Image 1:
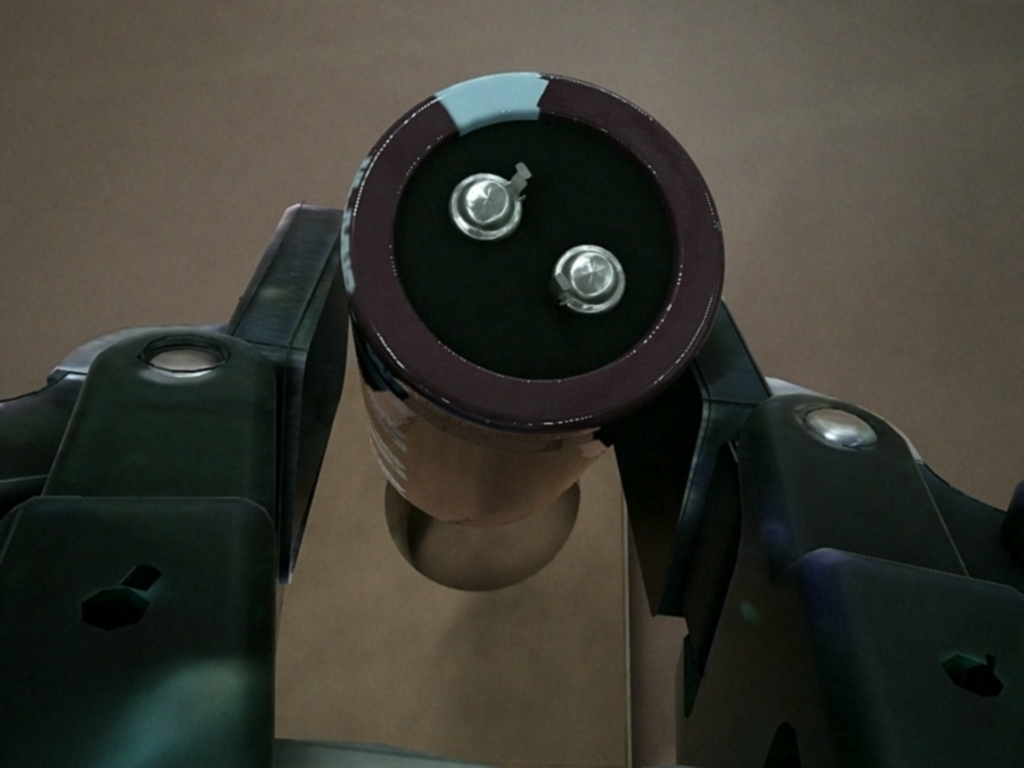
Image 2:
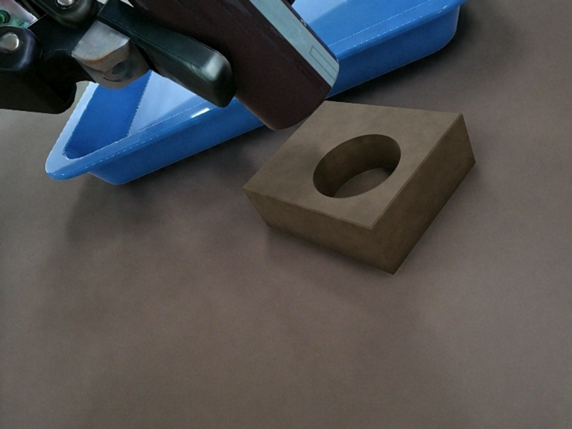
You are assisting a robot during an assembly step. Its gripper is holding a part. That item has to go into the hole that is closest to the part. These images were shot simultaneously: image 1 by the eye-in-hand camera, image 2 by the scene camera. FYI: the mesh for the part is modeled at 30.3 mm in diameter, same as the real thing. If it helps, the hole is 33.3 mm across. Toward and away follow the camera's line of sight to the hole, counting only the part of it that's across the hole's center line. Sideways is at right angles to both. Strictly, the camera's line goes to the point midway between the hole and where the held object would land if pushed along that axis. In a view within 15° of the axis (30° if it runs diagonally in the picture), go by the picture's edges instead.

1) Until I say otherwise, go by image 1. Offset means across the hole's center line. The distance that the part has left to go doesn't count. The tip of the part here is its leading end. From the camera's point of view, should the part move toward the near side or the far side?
Toward the far side.
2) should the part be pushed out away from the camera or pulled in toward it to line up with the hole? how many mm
pushed out away from the camera, 3.7 mm
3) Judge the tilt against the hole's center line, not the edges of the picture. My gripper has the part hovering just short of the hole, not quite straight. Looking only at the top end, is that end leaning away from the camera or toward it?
Toward the camera.
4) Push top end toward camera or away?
away
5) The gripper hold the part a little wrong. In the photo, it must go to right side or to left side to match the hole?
Left side
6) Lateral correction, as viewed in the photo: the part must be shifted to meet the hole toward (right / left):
Left
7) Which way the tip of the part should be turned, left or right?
It should be turned to the right.
